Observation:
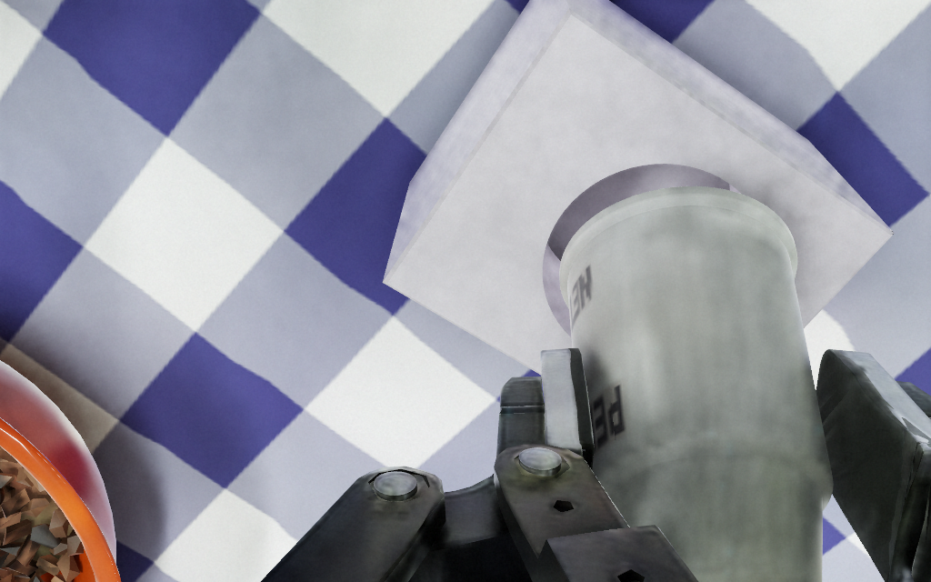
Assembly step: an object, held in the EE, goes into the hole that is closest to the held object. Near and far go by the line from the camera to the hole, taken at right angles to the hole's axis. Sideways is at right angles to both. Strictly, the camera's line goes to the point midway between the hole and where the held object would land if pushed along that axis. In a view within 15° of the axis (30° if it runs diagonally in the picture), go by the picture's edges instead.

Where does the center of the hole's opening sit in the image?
(654, 270)
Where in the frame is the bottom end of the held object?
(675, 269)
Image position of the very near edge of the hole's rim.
(620, 171)
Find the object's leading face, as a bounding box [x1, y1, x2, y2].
[559, 184, 795, 339]
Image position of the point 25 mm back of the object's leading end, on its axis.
(689, 372)
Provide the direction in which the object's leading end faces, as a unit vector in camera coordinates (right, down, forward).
[0.04, -0.76, 0.65]
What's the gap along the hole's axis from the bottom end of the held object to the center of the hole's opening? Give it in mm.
12.6 mm
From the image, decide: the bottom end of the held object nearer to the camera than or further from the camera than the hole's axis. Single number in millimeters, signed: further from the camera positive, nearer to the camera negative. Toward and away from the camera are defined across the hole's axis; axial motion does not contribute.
-5.2
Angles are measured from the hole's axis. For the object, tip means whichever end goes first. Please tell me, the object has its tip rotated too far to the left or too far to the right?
Too far to the right.
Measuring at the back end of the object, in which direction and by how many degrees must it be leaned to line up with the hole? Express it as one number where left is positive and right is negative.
-8.6°
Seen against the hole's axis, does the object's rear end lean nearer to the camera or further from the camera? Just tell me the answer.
further
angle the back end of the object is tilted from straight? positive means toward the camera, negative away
-21.2°
